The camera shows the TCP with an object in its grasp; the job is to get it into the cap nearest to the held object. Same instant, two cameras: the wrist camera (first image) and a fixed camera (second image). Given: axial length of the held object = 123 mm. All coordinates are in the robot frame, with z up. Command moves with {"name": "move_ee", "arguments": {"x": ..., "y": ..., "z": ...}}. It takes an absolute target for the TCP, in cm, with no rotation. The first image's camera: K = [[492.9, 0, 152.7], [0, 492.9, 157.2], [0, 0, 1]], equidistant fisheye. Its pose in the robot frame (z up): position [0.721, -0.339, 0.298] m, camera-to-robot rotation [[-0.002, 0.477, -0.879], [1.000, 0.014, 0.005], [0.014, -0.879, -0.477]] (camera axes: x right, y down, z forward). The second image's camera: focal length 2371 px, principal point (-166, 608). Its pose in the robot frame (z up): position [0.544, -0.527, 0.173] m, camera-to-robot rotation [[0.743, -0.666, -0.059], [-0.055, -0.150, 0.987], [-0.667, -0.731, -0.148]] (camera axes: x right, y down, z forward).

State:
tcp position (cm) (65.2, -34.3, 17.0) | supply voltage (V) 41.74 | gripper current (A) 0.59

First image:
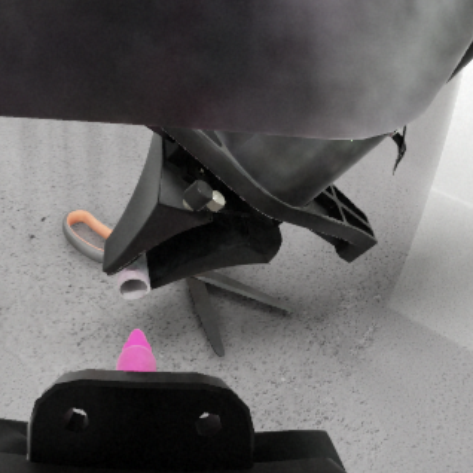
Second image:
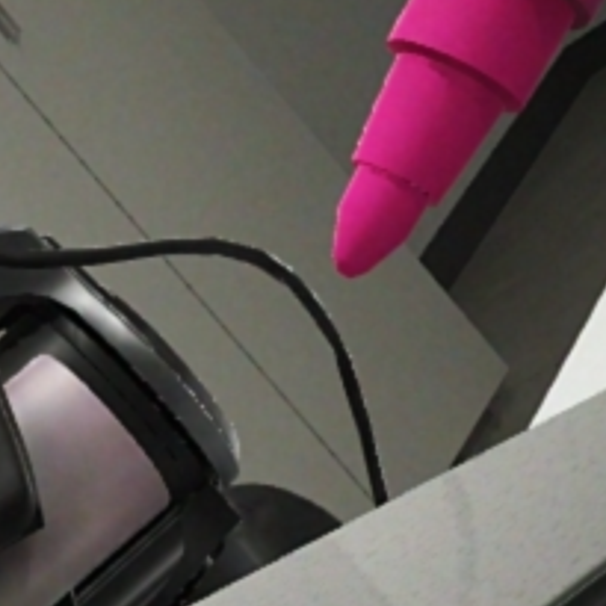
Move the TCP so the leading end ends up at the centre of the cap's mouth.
{"name": "move_ee", "arguments": {"x": 63.0, "y": -34.5, "z": 17.4}}
